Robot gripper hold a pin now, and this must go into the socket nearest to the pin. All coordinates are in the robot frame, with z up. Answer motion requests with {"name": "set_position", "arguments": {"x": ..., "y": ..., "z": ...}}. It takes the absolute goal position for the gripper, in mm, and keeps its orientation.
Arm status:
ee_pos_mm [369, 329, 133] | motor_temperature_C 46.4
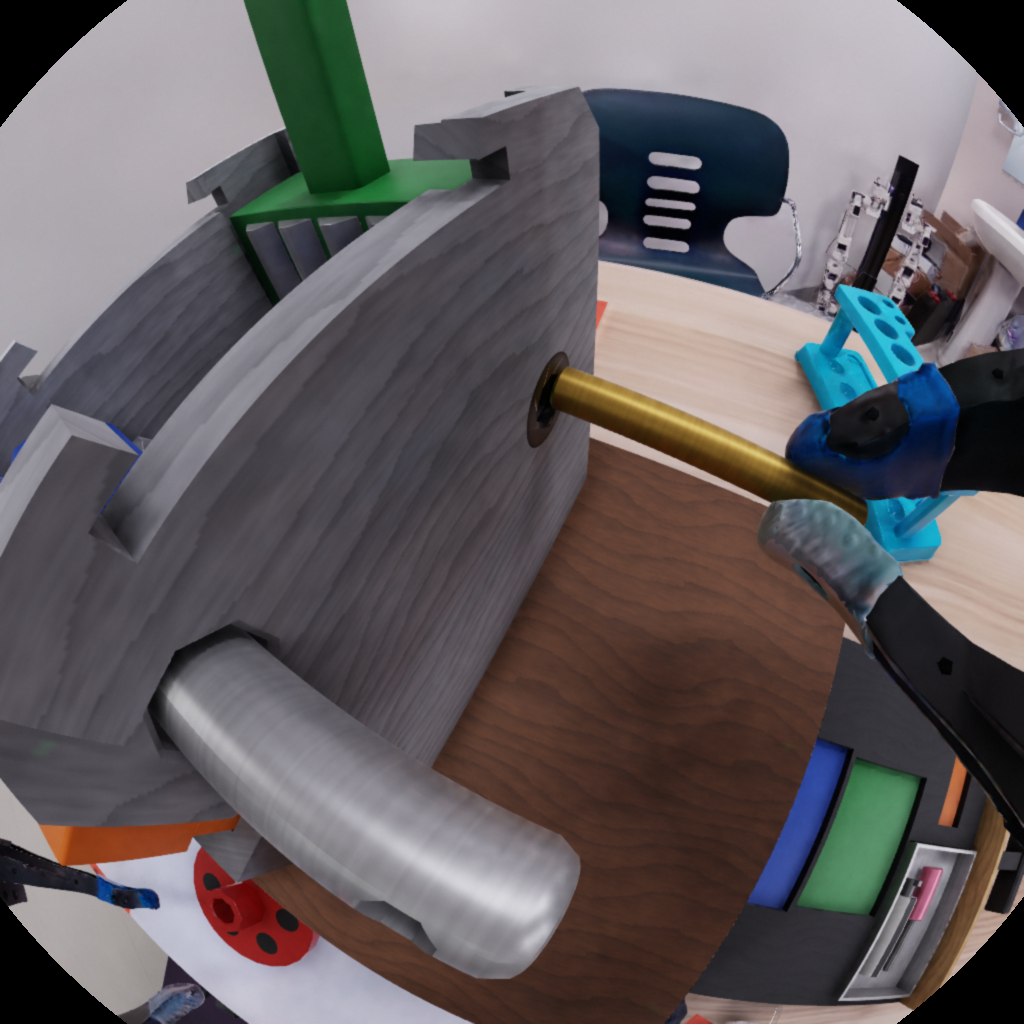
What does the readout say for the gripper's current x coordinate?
369
